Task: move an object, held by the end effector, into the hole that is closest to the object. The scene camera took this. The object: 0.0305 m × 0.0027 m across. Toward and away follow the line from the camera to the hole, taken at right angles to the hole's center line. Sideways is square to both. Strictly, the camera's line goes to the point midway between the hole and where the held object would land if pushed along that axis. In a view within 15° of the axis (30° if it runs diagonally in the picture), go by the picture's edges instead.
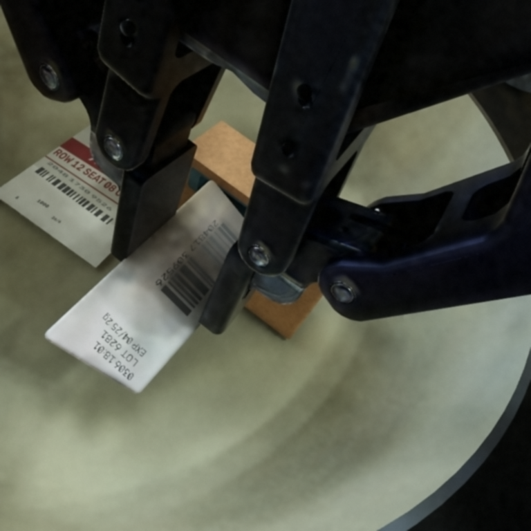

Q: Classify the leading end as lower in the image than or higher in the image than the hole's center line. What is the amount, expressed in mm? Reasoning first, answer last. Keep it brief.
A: Leading end at (239, 214), hole at (239, 212)
Gap along the axis ≈ 0.8 mm
Pushed straight in, it lands at (241, 213)
Its miss has a component of 1.8 px toward the bottom of the picture
Scale that way ≈ 2.94 px/mm
Offset = 1.8 / 2.94 = 0.6 mm
Answer: Lower, 0.6 mm

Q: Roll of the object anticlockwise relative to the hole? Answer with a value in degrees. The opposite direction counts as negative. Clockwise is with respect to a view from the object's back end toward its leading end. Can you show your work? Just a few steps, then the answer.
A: Across its leading end, its midline runs from (210, 179) to (267, 248)
Matched to the hole, that would run from (204, 189) to (275, 240)
So it's rolled about 24° clockwise
Answer: -24

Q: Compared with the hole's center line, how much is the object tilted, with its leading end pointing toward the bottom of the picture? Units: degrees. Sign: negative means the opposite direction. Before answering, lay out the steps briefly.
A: Leading end at (239, 214)
50 mm back along its center line: (139, 312)
If it were straight, that would be at (136, 311)
The difference has a component of 2.3 px toward the bottom of the picture
At about 3.61 px/mm, that's 2.3 / 3.61 = 0.6 mm
Its back end leans asin(0.6 / 50) = 1° that way, so its leading end points toward the top of the picture
Answer: -1

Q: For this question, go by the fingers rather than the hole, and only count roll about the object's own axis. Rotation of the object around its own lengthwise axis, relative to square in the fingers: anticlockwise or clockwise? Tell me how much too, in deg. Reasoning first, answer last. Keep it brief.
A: Across its leading end, its midline runs from (210, 179) to (267, 248)
Square in the fingers, that would run from (205, 188) to (274, 241)
So it's rolled about 21° clockwise
Answer: Clockwise, 21 degrees

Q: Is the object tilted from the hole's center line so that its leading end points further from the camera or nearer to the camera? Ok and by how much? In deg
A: Further, 1 degree

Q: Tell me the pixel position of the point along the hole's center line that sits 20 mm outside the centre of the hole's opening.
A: (203, 246)

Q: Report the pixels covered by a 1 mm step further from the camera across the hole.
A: 1.8
